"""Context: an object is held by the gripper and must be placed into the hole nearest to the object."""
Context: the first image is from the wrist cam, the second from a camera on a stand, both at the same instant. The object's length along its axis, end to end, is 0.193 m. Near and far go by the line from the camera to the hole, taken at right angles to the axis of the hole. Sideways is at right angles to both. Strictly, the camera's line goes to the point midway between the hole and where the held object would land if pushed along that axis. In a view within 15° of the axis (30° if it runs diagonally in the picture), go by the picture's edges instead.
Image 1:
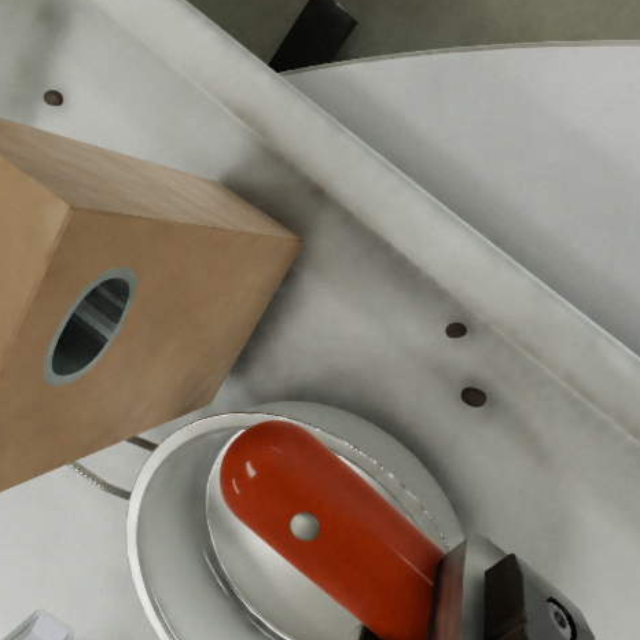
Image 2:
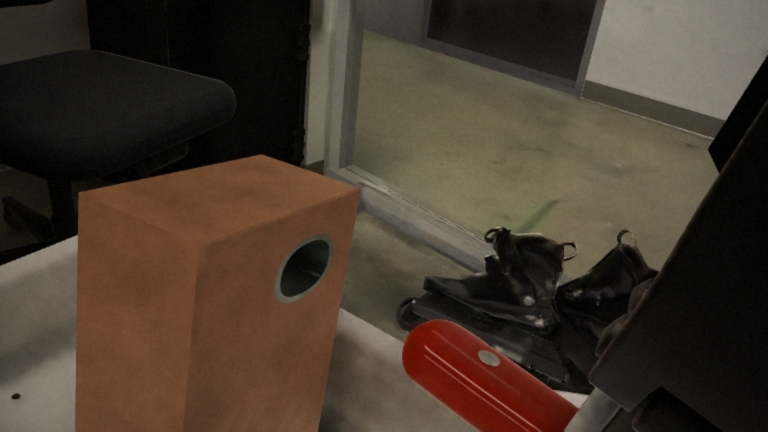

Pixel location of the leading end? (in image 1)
x=233, y=440
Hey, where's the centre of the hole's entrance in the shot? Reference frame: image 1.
x=91, y=327
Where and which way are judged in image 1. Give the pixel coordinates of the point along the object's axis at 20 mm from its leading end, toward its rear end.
x=328, y=522
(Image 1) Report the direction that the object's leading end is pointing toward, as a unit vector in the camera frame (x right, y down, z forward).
[-0.76, -0.65, 0.02]
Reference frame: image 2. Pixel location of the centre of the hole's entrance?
x=306, y=267
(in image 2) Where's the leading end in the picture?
x=411, y=334
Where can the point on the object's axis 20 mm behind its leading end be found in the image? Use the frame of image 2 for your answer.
x=491, y=391
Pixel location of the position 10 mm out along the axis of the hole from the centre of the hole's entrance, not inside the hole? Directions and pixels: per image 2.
x=342, y=283
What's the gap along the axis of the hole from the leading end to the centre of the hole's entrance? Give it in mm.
29 mm
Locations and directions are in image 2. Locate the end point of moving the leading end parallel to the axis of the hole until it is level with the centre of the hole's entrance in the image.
x=298, y=284
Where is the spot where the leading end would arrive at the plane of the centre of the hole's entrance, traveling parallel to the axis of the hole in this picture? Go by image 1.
x=100, y=337
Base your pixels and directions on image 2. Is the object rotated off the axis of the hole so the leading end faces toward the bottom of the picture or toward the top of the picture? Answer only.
up
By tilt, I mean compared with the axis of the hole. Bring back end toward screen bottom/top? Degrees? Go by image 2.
Toward screen top, 11.5°
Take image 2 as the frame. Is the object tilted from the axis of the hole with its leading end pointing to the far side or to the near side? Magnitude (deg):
3.1° to the far side
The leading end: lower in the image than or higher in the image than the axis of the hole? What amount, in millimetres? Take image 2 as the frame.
4 mm lower
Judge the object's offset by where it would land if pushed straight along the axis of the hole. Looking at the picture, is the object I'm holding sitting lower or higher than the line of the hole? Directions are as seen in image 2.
lower
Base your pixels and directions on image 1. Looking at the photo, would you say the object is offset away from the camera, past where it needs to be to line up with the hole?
Yes
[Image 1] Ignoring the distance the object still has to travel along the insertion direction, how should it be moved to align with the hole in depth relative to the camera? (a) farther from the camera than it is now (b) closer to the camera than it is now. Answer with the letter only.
b
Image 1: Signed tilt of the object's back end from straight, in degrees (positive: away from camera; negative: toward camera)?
+11.4°
